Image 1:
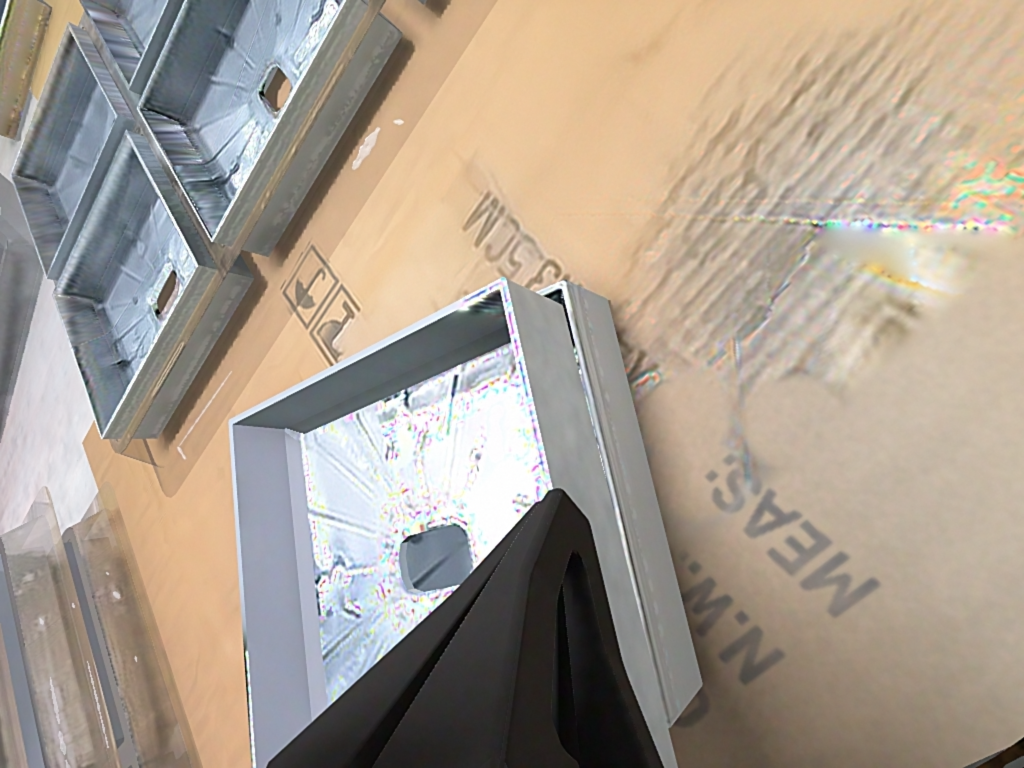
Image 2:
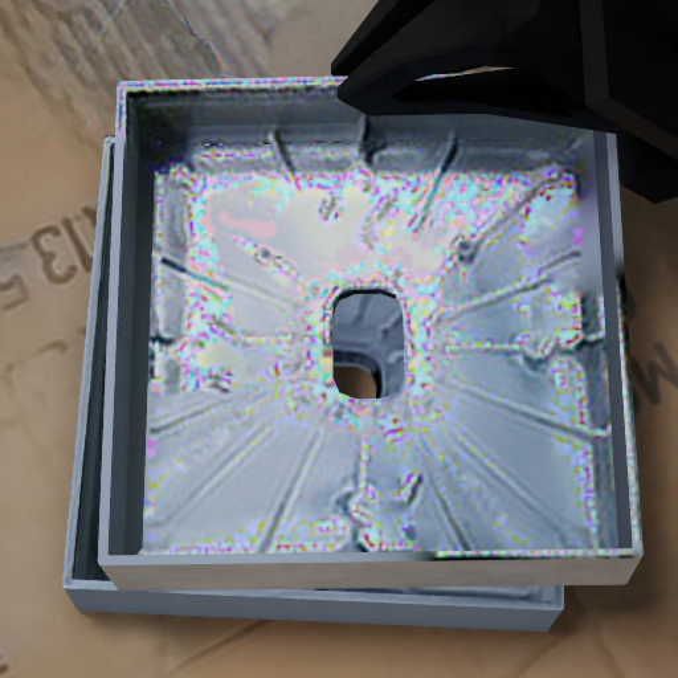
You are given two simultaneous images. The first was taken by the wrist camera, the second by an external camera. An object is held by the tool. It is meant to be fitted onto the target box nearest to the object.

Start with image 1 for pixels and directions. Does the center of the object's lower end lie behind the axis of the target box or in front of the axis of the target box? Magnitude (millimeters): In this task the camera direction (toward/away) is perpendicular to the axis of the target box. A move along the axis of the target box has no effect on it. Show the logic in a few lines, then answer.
Image 1: leading end at (440, 558), target box at (446, 520)
Image 2: leading end at (368, 347), target box at (324, 361)
Let g be the gap along the axis, d the offset away from image 1's camera, and s the offset downward in image 1
s ≈ 11.8 mm
In image 1 it looks 3.8 mm out along the axis: 0.65 g + 0.76 d - 0.03 s = 3.8
In image 2 it looks 4.4 mm out along the axis: 0.33 g - 0.94 d + 0.04 s = 4.4
Solving: g = 8.0 mm, d = -1.4 mm
=> In front, 1.4 mm

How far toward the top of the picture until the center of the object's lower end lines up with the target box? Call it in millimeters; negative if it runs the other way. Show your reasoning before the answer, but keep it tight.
Leading end at (440, 558), target box at (446, 520)
Gap along the axis ≈ 8.1 mm
Pushed straight on, it lands at (455, 554)
Its miss has a component of 35.0 px toward the bottom of the picture
Scale that way ≈ 2.96 px/mm
Offset = 35.0 / 2.96 = 11.8 mm
=> 11.8

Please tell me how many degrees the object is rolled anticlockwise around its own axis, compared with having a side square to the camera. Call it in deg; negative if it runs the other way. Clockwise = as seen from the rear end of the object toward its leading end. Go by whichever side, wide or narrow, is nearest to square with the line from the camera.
2

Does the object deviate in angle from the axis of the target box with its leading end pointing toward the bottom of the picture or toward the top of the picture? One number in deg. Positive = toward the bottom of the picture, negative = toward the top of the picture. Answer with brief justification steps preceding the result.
Leading end at (440, 558)
30 mm back along its center line: (371, 570)
If it were straight, that would be at (372, 577)
The difference has a component of 7.2 px toward the top of the picture
At about 3.58 px/mm, that's 7.2 / 3.58 = 2.0 mm
Its rear end leans asin(2.0 / 30) = 4° that way, so its leading end points toward the bottom of the picture
=> 4

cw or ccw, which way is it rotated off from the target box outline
ccw
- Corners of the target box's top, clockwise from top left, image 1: (305, 390), (567, 277), (673, 729), (346, 719)
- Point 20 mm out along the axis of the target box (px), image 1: (405, 528)
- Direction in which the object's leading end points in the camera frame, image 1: [0.56, 0.13, 0.82]
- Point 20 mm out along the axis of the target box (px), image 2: (325, 337)
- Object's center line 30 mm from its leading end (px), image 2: (365, 308)
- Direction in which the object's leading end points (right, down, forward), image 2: [0.04, 0.34, 0.94]
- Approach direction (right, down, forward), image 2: [-0.02, 0.34, 0.94]
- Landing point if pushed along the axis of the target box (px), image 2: (367, 357)
